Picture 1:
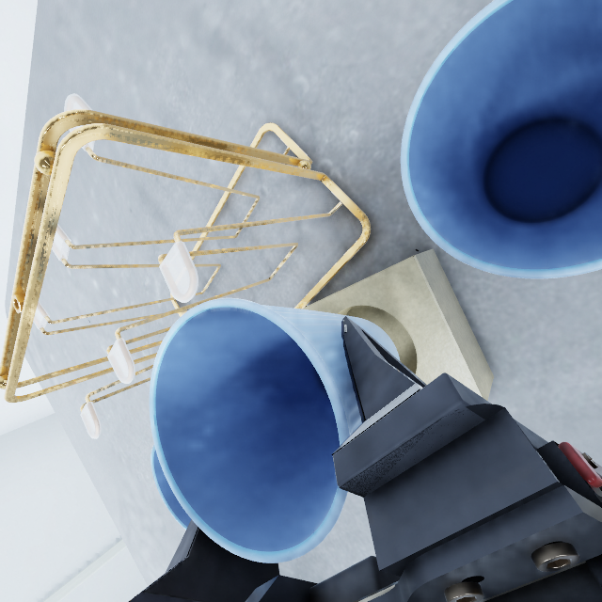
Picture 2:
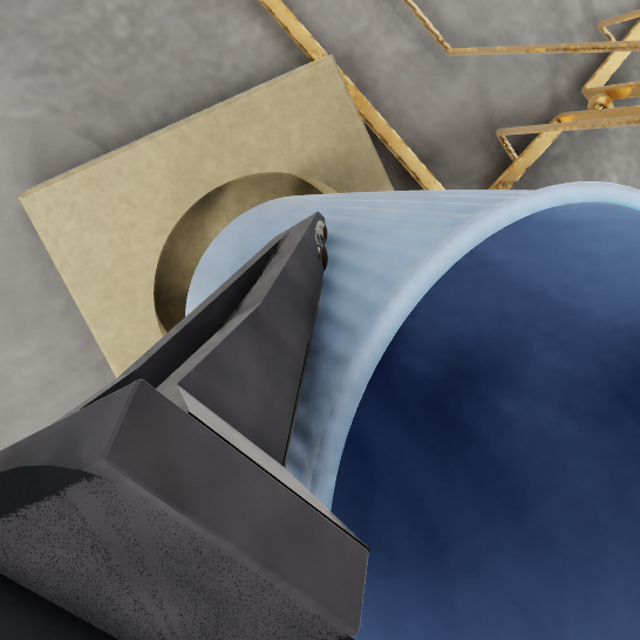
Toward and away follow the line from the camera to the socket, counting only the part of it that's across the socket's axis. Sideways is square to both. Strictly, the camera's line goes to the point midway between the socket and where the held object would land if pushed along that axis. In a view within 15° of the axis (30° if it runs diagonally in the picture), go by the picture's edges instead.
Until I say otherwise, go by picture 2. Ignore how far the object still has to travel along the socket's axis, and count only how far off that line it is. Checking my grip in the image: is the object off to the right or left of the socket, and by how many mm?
Right, 1 mm
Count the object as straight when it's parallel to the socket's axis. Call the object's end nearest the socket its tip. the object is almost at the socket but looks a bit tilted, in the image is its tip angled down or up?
its tip is angled up.
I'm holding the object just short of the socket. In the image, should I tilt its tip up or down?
Down
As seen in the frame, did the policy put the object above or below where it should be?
Below
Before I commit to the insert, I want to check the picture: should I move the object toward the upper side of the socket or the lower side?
Move it toward the upper side in the picture.
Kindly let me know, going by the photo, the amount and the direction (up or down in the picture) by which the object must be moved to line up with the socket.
Up, 1 mm
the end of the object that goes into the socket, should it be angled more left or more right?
right
